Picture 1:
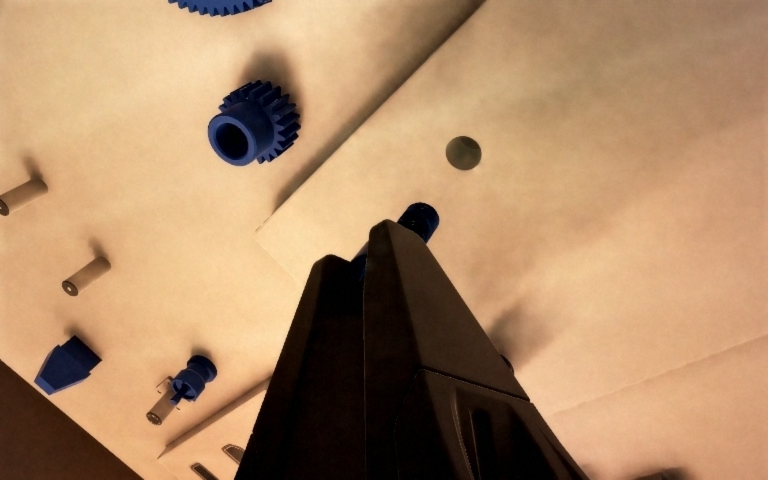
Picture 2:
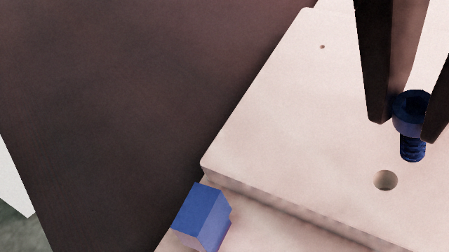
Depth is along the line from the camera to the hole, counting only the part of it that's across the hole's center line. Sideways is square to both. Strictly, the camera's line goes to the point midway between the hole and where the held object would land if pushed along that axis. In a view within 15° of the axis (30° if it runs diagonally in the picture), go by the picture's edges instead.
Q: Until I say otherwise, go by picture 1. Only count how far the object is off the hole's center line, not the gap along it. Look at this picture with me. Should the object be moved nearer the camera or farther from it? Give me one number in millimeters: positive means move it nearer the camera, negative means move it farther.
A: +9.0 mm
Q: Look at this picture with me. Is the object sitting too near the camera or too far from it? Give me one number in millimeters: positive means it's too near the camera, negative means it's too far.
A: -9.0 mm
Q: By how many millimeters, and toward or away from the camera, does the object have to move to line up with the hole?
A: 9.0 mm toward the camera.
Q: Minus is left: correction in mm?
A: 0.7 mm
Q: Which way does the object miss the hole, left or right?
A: left
